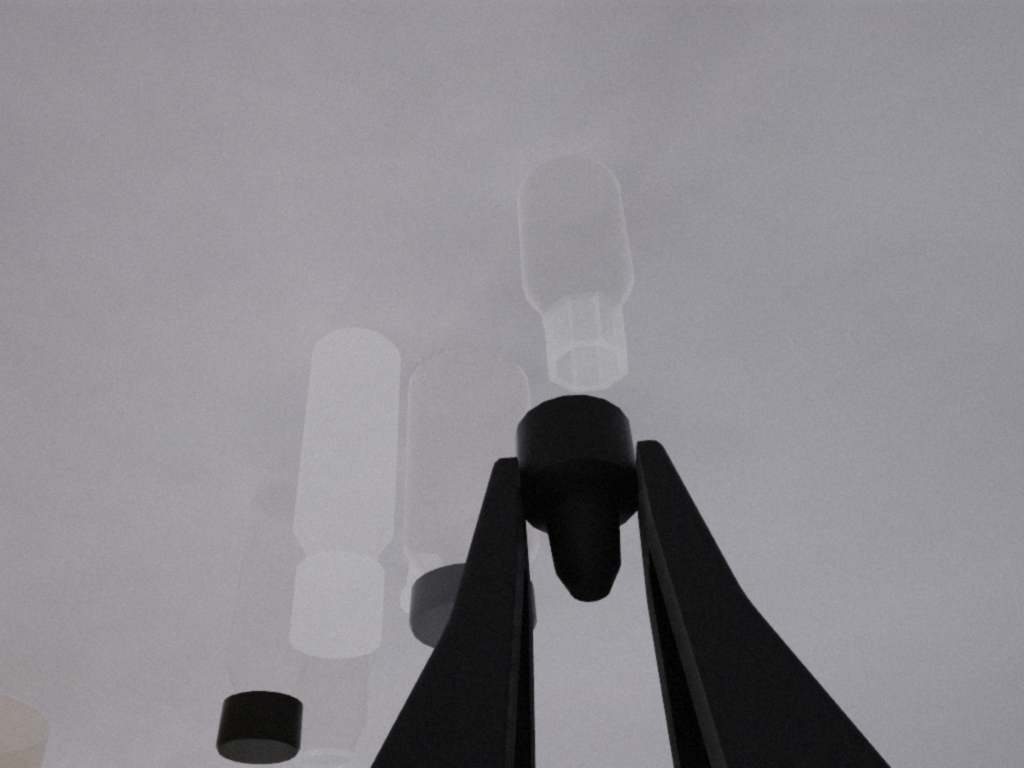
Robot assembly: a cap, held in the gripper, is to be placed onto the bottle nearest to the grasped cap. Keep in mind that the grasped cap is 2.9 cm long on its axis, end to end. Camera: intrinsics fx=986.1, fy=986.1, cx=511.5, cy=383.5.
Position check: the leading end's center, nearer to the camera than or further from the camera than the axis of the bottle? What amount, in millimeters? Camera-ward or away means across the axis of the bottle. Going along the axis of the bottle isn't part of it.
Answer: Further, 0.4 mm
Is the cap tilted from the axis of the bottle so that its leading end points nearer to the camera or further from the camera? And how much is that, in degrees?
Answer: Further, 8°
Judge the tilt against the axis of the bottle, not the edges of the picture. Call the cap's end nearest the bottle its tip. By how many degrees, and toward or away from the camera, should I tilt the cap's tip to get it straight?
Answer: 8 degrees, toward the camera.
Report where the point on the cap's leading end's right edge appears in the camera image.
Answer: (631,429)
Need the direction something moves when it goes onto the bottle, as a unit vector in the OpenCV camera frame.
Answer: [-0.04, -0.78, 0.62]
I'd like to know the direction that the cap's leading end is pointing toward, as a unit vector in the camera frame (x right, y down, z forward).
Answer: [-0.02, -0.69, 0.73]
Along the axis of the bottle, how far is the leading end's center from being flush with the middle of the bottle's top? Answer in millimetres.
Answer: 13.2 mm
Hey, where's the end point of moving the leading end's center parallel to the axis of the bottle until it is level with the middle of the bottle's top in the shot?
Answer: (566,370)
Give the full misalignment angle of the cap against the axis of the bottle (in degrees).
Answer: 8°
